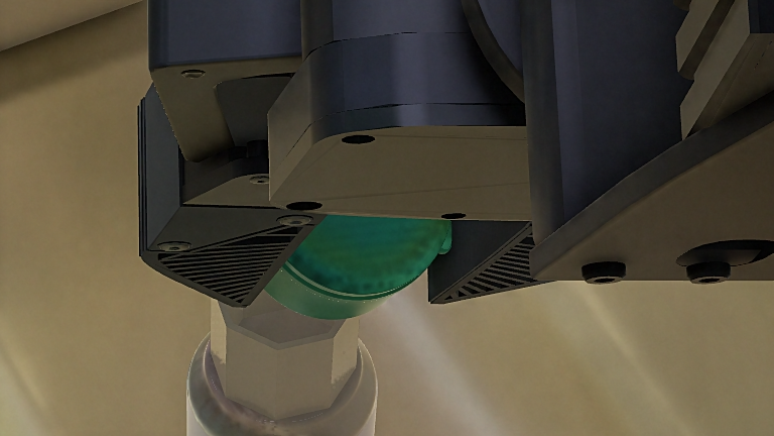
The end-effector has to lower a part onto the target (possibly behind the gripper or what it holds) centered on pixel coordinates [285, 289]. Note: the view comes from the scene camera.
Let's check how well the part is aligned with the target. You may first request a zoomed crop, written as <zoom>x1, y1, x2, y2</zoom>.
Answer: <zoom>170, 16, 590, 436</zoom>
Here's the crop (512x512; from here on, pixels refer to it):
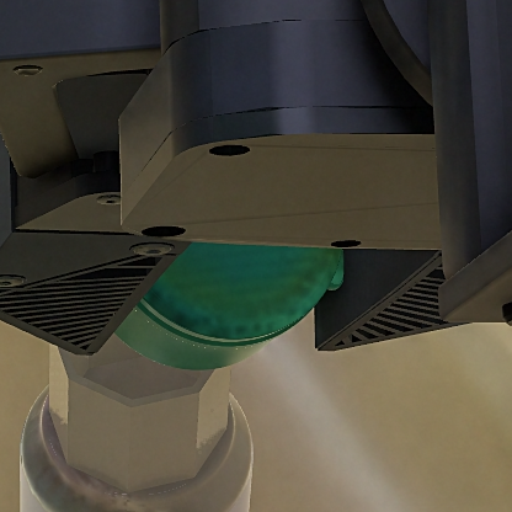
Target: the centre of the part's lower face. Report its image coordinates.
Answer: [192, 262]
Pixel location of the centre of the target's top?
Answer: [140, 333]
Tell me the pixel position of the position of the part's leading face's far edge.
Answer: [206, 156]
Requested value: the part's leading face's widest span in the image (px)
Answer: 222 px
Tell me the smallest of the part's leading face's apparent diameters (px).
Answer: 208 px
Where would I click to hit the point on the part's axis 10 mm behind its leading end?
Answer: [206, 247]
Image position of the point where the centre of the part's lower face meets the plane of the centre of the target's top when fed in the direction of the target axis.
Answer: [188, 324]
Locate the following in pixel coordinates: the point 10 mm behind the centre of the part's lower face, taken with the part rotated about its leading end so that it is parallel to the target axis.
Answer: [194, 221]
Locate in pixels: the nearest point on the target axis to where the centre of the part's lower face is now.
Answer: [143, 271]
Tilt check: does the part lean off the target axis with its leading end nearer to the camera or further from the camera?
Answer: further
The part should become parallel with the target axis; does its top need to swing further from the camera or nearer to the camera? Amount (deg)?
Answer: further, 24.3°
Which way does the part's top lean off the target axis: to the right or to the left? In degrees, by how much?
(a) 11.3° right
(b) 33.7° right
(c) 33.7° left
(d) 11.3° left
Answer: a
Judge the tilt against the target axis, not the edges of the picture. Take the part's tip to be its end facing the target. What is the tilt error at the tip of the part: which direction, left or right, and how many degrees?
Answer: Left, 11.3°
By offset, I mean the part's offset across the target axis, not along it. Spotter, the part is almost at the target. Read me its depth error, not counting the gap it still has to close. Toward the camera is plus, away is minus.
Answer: -2.1 mm
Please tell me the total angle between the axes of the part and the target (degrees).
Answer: 26.6°
